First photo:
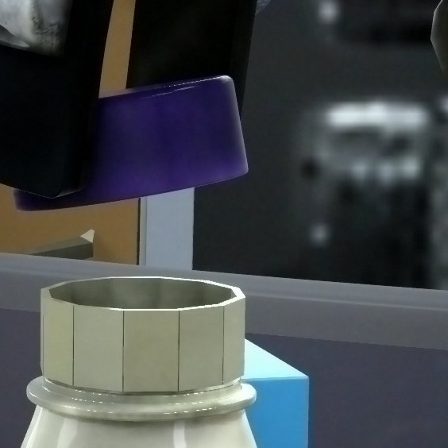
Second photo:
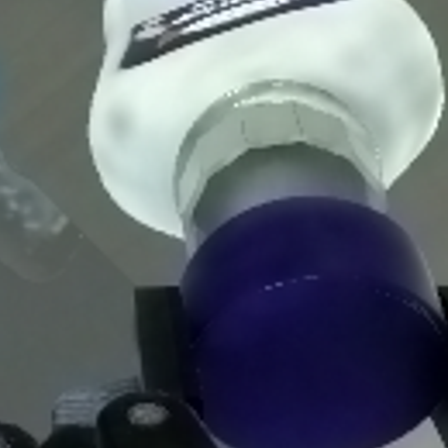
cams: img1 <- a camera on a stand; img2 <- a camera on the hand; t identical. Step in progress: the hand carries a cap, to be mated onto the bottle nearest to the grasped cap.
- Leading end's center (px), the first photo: (133, 191)
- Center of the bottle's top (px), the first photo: (141, 292)
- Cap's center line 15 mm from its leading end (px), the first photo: (118, 107)
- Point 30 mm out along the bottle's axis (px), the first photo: (144, 123)
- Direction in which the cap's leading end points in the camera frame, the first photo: [0.17, 0.98, 0.06]
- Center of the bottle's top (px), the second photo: (286, 228)
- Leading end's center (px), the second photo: (299, 294)
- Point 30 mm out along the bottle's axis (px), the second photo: (308, 329)
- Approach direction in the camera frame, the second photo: [0.04, -0.42, 0.91]
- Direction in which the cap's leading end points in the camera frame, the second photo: [-0.01, -0.58, 0.81]
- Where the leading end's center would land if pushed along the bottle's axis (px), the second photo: (287, 238)
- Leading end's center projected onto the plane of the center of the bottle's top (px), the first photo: (131, 291)
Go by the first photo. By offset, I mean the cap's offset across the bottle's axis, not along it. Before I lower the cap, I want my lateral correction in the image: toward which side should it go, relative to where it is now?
The right.
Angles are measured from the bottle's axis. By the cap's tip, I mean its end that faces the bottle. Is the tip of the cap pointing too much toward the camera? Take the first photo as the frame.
Yes
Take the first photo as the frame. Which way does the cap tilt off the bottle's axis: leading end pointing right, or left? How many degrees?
Right, 11°
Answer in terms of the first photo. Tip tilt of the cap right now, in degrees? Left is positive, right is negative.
-11°
